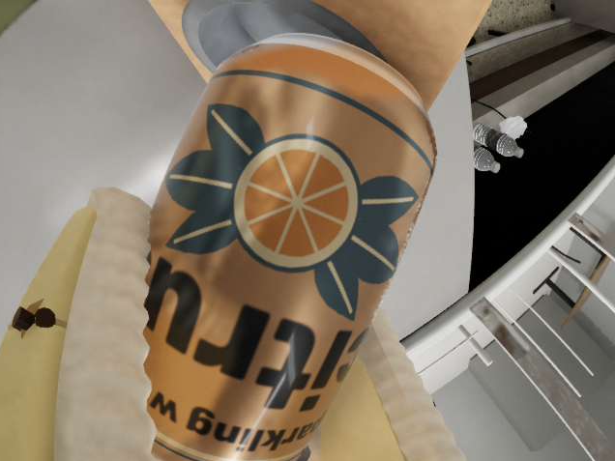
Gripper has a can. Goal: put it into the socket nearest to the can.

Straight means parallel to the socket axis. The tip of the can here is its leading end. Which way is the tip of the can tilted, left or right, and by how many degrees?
Left, 3 degrees

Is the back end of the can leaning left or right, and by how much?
Right, 3°

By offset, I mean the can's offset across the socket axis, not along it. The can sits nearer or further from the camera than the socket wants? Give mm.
Nearer, 16 mm.

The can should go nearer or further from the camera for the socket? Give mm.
Further, 16 mm.

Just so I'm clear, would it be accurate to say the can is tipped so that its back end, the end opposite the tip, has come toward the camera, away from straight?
No

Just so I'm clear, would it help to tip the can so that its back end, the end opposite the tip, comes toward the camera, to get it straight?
Yes

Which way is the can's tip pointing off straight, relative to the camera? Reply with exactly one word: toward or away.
toward

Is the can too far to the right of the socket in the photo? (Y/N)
Y
